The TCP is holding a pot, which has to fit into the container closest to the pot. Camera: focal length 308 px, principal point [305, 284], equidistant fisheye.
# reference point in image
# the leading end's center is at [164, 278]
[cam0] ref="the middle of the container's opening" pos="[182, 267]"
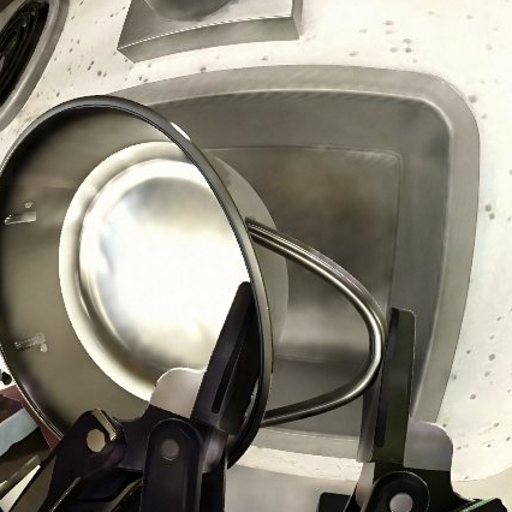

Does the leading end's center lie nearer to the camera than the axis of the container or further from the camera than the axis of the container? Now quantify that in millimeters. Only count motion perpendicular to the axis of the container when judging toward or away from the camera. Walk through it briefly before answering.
Leading end at [164, 278], container at [182, 267]
Gap along the axis ≈ 3.9 mm
Pushed straight in, it lands at [169, 277]
Its miss has a component of 15.6 px further from the camera
Scale that way ≈ 1.78 px/mm
Offset = 15.6 / 1.78 = 8.8 mm
=> Further, 8.8 mm
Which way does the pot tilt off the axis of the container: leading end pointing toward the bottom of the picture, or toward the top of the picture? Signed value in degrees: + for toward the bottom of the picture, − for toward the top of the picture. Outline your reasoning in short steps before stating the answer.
Leading end at [164, 278]
50 mm back along its center line: [88, 311]
If it were straight, that would be at [87, 307]
The difference has a component of 4.3 px toward the bottom of the picture
At about 3.08 px/mm, that's 4.3 / 3.08 = 1.4 mm
Its tail end leans asin(1.4 / 50) = 2° that way, so its leading end points toward the top of the picture
=> -2
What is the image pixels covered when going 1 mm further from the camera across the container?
1.8
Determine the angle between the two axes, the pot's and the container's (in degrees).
2°
